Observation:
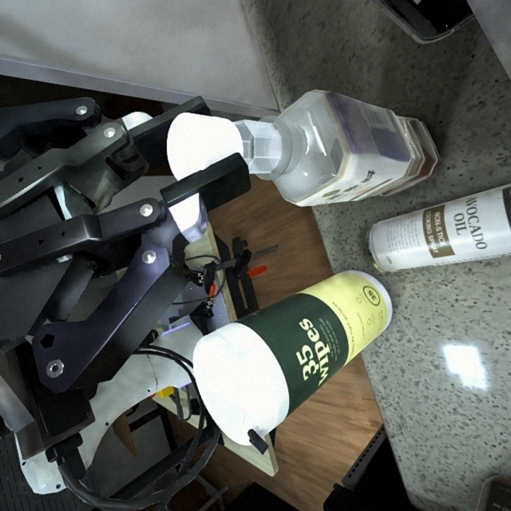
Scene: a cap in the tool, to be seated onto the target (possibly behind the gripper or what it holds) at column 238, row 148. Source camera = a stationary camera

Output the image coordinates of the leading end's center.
[221, 154]

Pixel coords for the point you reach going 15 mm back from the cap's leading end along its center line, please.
[195, 152]

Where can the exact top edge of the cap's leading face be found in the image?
[222, 118]

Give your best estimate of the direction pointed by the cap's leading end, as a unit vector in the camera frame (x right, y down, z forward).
[0.70, -0.19, 0.68]

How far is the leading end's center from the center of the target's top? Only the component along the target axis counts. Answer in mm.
8.7 mm

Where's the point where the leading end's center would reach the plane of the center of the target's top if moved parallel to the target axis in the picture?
[235, 154]

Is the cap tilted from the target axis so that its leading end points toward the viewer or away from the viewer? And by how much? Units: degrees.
Away, 2 degrees

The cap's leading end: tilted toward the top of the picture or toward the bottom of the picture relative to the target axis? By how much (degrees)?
Down, 1 degree

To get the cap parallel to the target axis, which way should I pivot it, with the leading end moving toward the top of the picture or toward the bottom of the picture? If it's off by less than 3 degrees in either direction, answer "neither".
neither

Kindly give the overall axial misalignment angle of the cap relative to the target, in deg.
3 degrees
